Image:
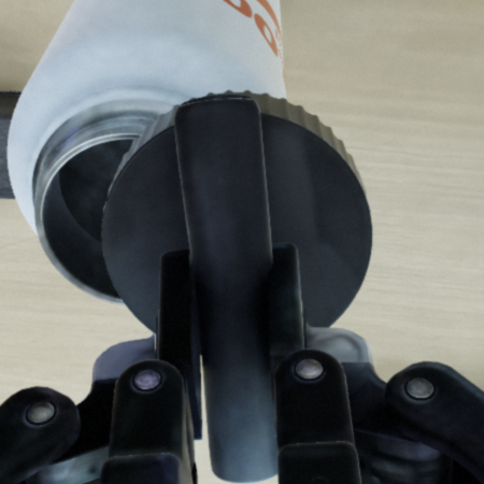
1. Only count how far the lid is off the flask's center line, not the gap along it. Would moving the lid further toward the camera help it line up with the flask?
No

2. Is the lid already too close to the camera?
Yes

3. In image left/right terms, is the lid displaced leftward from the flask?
No

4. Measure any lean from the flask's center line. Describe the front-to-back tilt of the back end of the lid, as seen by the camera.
Leaning toward the camera

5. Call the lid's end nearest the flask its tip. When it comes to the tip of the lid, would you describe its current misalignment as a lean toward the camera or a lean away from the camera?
Away

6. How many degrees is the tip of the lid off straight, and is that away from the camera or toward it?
8°, away from the camera
